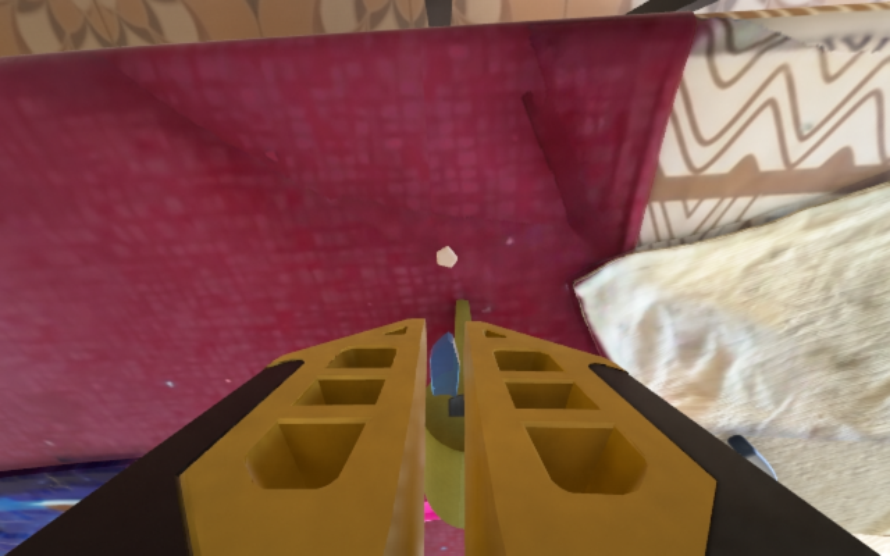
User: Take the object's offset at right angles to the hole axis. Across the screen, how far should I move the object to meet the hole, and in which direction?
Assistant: 8.4 mm to the right
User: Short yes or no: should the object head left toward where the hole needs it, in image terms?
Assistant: No
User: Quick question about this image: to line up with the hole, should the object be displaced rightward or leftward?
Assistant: It should be displaced rightward.
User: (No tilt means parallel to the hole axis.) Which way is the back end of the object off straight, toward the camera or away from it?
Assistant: Toward the camera, by 17.7°.
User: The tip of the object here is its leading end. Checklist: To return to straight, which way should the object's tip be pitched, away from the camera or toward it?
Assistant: The tip should be pitched 17.7° toward the camera.
